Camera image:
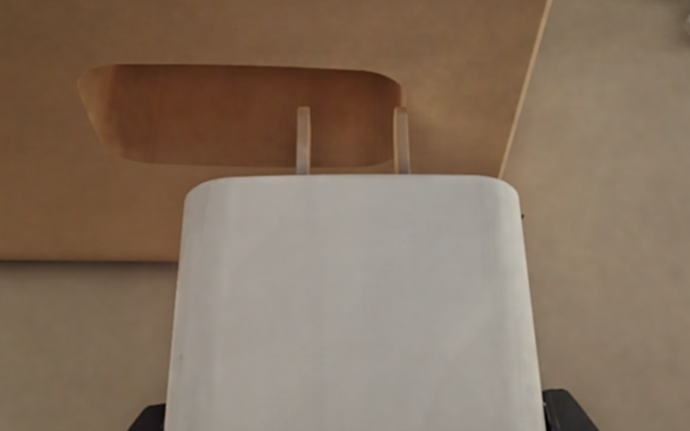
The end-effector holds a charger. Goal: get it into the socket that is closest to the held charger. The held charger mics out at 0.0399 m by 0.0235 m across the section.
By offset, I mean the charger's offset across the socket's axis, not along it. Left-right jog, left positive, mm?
13.8 mm

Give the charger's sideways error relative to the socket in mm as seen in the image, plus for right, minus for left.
+13.8 mm

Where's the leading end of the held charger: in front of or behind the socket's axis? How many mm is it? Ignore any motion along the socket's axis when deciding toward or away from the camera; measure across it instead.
5.6 mm in front

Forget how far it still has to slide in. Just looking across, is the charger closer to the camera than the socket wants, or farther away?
closer

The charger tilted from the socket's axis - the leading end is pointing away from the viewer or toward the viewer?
away

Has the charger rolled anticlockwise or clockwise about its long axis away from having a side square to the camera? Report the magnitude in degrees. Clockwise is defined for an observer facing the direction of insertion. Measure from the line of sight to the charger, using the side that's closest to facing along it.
1.1° clockwise

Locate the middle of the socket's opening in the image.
(248, 120)

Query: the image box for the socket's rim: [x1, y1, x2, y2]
[64, 60, 409, 169]

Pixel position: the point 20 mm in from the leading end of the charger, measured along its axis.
(354, 248)

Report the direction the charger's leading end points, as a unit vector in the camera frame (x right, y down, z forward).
[-0.06, -0.85, 0.52]

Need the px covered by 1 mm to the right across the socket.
7.4

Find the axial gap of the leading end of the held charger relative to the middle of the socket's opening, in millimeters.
1.3

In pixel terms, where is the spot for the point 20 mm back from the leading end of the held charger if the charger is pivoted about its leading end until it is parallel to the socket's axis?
(349, 250)

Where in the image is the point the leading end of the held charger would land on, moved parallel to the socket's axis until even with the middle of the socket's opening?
(352, 104)
